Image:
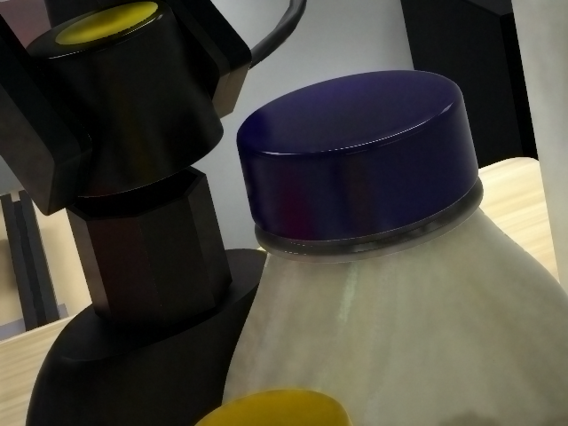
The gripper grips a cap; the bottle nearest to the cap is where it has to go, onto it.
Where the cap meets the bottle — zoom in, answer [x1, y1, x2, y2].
[20, 0, 320, 300]
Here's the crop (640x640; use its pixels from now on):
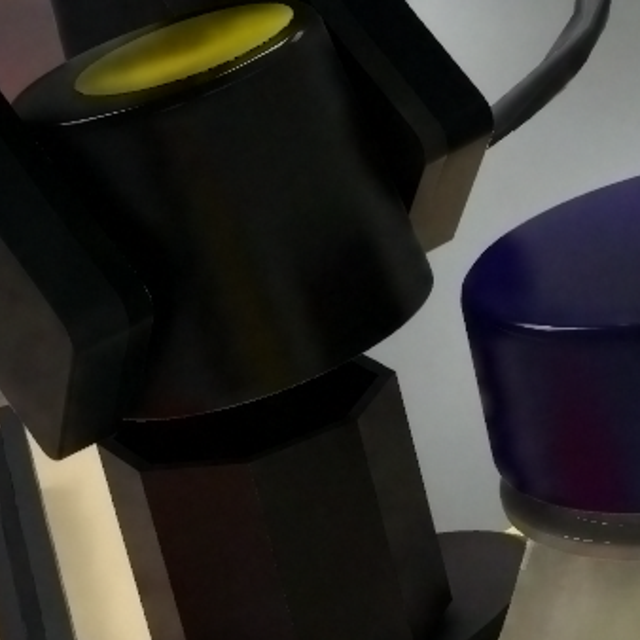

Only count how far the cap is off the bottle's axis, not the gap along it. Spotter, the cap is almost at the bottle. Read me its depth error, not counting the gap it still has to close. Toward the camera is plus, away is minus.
-3.1 mm

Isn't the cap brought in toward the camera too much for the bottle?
No

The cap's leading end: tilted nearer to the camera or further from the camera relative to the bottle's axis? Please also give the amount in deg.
1 degree nearer

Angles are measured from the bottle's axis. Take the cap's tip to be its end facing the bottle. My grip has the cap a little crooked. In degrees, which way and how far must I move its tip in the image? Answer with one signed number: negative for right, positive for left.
5°

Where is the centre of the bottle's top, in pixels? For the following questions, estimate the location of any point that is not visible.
[245, 406]

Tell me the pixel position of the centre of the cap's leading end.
[259, 337]

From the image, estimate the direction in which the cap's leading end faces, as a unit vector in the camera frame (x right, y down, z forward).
[0.30, 0.88, 0.36]

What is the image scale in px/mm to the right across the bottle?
11.6

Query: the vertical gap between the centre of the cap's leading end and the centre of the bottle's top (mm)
4.7

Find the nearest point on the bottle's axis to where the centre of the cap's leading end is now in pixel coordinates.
[232, 356]

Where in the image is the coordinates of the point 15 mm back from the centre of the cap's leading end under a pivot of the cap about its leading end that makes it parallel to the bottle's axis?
[217, 176]

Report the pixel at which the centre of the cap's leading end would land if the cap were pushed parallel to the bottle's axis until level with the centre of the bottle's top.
[272, 387]
